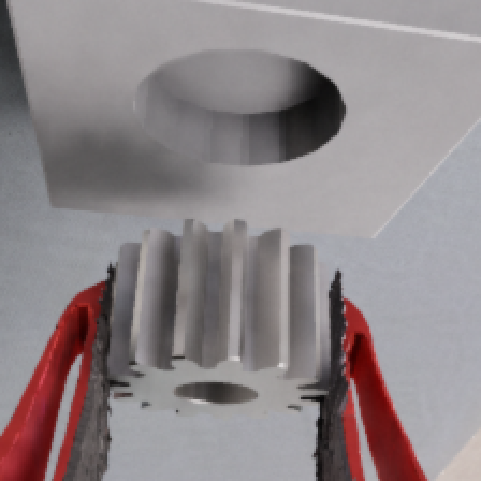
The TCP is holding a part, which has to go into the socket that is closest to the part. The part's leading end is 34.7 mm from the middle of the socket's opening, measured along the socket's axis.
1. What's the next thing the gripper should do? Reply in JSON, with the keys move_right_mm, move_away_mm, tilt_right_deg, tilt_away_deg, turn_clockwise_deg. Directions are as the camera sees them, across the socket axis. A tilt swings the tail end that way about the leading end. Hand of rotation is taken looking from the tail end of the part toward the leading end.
{"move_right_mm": 2.3, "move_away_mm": -2.5, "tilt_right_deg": 0, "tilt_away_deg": 5, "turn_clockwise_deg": 0}
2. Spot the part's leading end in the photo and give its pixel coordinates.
[222, 268]
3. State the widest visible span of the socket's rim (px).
211
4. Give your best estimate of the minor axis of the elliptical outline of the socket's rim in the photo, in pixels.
116
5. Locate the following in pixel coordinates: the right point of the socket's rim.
[344, 120]
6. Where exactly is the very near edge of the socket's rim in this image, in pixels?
[243, 48]
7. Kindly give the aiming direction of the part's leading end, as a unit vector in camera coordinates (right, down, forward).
[0.03, -0.88, 0.47]
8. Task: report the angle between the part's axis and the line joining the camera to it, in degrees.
65
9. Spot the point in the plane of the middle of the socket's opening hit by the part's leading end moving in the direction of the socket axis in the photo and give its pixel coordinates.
[228, 121]
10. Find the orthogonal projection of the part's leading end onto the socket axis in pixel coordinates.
[233, 264]
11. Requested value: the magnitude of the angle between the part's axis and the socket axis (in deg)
5
